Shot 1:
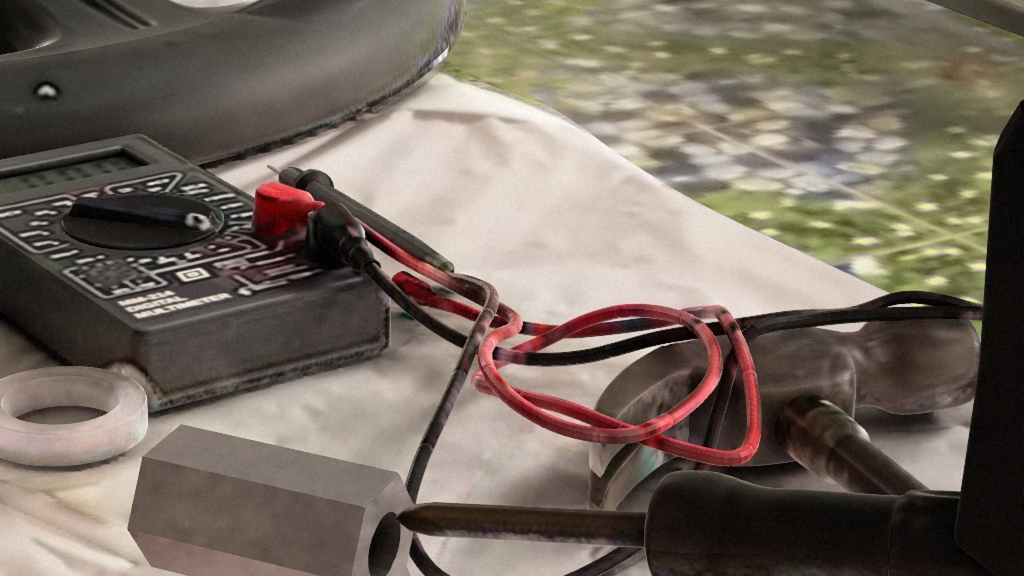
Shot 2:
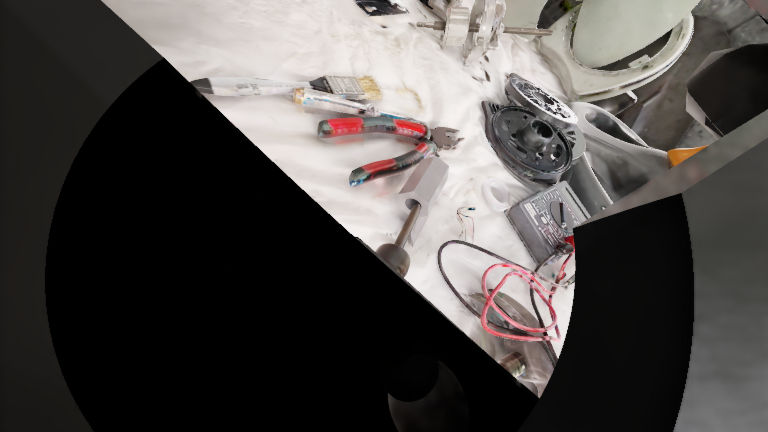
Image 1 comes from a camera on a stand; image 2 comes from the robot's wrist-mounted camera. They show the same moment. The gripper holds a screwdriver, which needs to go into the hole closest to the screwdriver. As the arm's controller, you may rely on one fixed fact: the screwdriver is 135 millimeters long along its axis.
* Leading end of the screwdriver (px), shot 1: (397, 517)
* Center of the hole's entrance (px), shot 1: (384, 546)
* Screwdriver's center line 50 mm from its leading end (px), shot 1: (659, 535)
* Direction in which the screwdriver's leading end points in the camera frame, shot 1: [-0.89, -0.02, 0.45]
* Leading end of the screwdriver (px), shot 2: (418, 205)
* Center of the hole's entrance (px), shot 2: (413, 205)
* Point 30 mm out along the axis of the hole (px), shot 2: (395, 235)
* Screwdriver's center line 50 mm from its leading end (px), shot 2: (392, 254)
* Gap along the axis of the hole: 1.6 mm
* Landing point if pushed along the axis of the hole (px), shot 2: (419, 203)
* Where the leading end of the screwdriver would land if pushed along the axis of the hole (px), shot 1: (389, 515)

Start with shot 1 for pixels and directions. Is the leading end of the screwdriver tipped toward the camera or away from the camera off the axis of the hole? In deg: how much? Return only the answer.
Away, 5°

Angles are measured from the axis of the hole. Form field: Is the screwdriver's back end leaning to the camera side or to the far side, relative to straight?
The back end leans 5° to the camera side.

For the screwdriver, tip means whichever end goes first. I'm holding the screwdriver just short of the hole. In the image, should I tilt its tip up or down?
Up

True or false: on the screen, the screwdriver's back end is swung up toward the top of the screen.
True

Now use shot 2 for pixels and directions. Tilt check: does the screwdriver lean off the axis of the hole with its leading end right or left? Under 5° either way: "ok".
ok

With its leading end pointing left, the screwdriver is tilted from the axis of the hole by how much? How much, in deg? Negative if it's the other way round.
1
